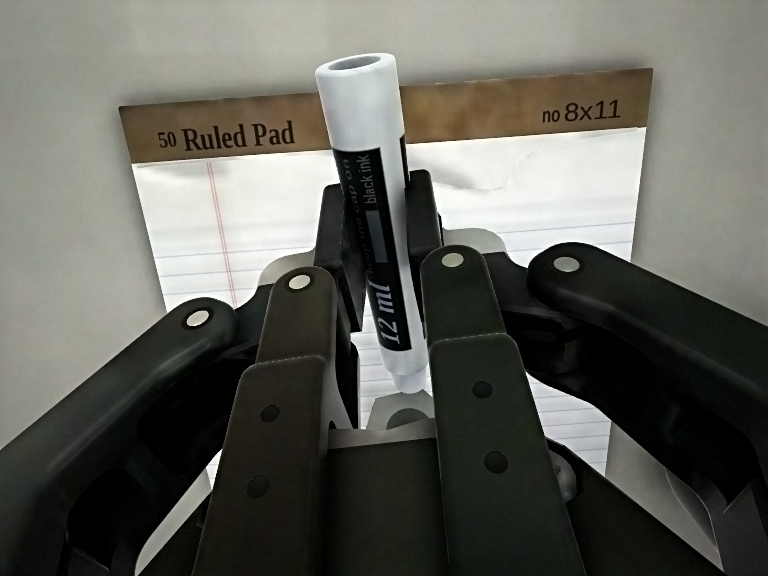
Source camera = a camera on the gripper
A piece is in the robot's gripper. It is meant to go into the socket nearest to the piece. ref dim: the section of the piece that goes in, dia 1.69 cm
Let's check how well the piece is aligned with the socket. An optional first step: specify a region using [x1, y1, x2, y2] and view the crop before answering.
[250, 200, 560, 510]
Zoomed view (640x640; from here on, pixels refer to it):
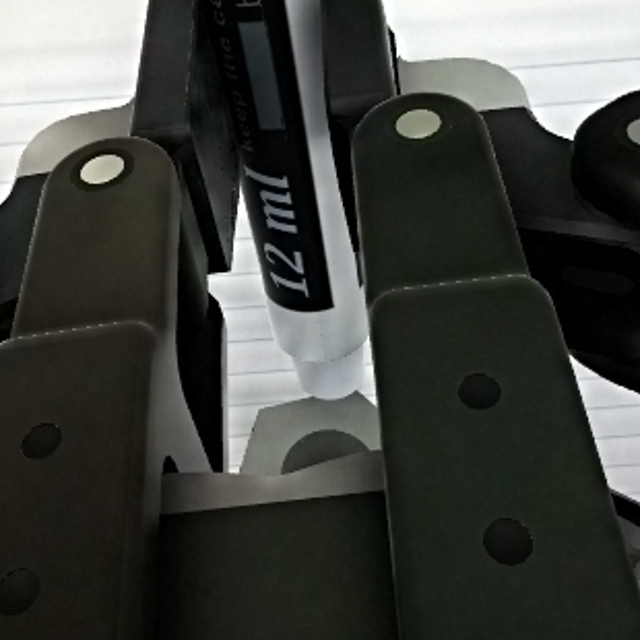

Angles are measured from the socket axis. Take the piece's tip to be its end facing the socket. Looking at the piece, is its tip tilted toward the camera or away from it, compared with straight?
toward

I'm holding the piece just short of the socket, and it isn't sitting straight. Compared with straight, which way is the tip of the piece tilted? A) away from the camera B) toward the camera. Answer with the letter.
B

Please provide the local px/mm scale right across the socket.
5.4

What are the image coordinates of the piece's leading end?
(331, 371)

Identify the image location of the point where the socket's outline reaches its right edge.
(379, 478)

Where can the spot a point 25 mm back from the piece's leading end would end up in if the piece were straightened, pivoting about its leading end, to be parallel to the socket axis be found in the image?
(333, 291)

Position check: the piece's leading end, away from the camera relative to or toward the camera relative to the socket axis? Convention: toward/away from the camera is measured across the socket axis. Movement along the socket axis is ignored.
Away

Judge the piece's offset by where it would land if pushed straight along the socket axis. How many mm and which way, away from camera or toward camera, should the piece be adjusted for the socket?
10 mm toward the camera.

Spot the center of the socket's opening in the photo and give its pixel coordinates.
(329, 475)

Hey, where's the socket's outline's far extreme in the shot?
(331, 429)

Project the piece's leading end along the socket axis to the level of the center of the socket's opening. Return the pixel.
(329, 425)

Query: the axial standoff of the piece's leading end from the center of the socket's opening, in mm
21 mm

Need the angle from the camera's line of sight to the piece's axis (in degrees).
40°

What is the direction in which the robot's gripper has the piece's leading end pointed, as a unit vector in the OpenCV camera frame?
[0.15, 0.78, 0.61]

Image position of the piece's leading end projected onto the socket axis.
(331, 425)

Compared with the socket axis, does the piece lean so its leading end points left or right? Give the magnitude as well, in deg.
Right, 8°

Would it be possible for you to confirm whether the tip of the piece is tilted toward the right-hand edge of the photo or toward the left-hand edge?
It is tilted toward the right-hand edge.

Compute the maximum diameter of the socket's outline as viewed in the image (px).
99 px

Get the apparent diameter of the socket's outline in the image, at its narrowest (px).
94 px

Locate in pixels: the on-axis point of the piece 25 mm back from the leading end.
(313, 268)
